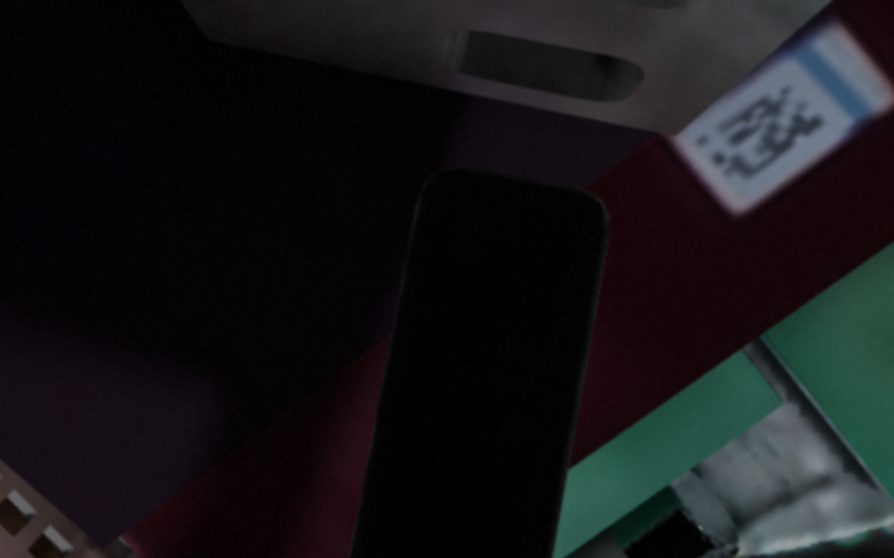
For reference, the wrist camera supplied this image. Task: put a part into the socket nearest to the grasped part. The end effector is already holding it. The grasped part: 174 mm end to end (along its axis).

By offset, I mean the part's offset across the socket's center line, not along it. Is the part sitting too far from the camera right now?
Yes
